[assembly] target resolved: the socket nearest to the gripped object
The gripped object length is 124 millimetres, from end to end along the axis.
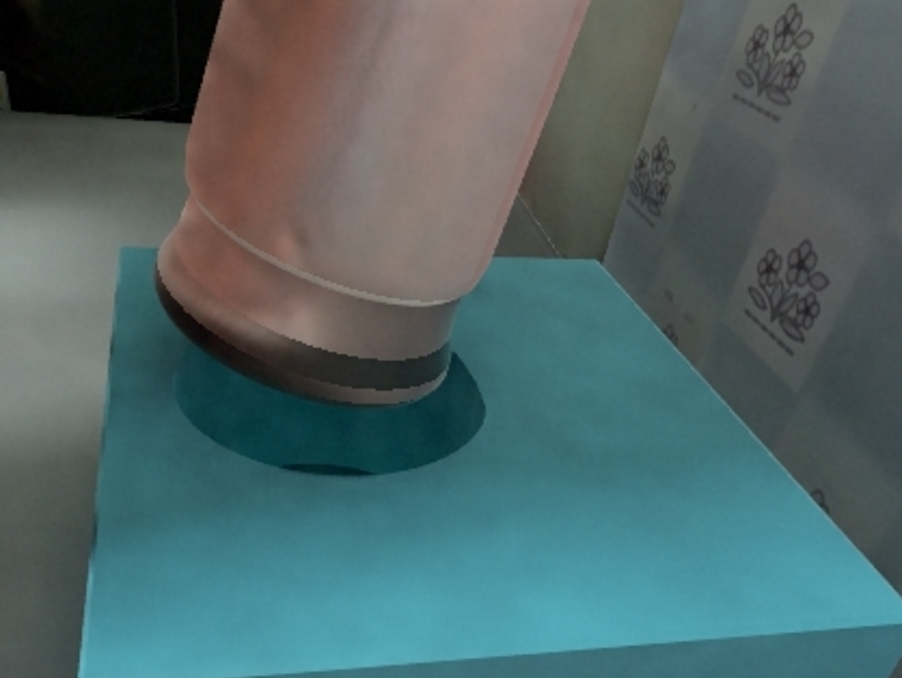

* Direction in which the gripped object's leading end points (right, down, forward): [-0.36, 0.75, 0.55]
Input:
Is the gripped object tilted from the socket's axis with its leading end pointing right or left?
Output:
Left
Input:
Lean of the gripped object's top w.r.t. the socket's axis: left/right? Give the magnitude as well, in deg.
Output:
Right, 15°
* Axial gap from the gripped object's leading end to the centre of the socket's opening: 6.5 mm
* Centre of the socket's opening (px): (333, 382)
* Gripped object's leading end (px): (303, 323)
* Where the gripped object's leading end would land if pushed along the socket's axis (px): (302, 361)
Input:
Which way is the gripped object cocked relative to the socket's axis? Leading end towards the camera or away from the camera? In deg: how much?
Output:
Towards, 1°
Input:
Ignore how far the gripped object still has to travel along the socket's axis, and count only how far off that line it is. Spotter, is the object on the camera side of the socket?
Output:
No
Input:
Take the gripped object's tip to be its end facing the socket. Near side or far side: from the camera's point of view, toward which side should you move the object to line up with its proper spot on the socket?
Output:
Near side
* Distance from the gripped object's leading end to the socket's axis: 8.0 mm
